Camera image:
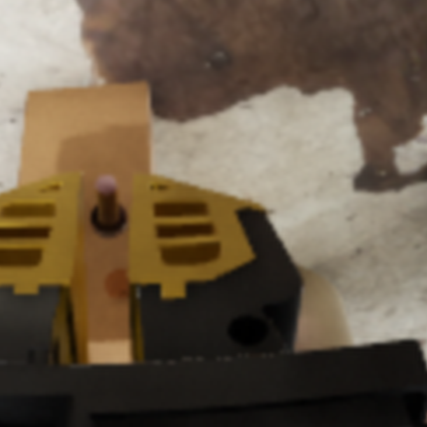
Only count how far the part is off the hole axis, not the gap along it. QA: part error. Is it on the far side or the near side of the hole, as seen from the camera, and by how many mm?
Near side, 2.6 mm
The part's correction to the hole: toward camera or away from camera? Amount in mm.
Away from camera, 2.6 mm.
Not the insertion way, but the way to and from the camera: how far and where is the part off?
2.6 mm too close to the camera
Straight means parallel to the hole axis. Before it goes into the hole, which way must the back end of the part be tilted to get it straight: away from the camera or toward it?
The back end must be tilted 11° away from the camera.
